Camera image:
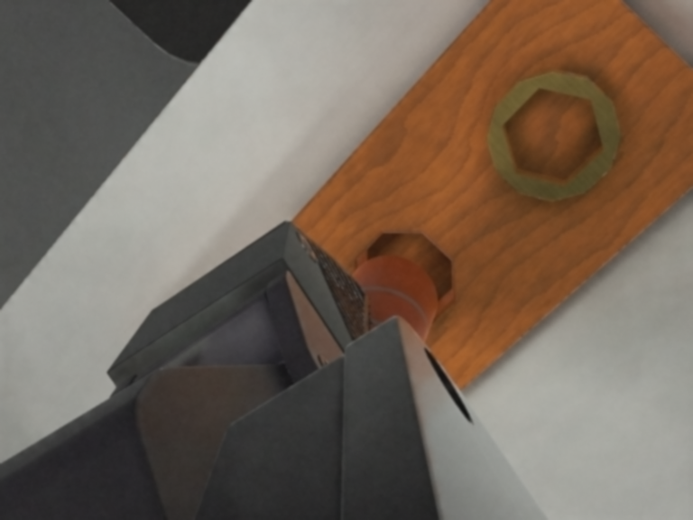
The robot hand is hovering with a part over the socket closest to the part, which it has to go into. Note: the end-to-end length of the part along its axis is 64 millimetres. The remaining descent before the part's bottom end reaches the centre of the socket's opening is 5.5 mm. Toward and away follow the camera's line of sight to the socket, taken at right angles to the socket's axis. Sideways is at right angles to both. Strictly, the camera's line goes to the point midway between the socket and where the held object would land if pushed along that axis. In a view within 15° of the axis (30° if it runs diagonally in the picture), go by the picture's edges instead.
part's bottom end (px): (393, 296)
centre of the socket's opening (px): (403, 280)
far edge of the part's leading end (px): (374, 331)
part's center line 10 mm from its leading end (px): (384, 312)
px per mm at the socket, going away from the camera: 3.5
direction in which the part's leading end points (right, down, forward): [0.26, -0.36, 0.90]
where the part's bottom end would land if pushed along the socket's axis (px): (396, 289)
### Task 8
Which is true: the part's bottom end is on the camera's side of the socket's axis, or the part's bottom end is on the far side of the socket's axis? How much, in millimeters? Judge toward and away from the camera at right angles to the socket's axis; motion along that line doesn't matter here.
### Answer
3.4 mm to the far side
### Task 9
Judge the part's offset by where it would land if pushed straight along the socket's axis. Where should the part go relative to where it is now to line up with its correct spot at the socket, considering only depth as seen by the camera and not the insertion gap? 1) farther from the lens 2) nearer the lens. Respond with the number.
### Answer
2
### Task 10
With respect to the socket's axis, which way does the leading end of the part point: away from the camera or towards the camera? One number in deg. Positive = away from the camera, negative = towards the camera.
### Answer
-5
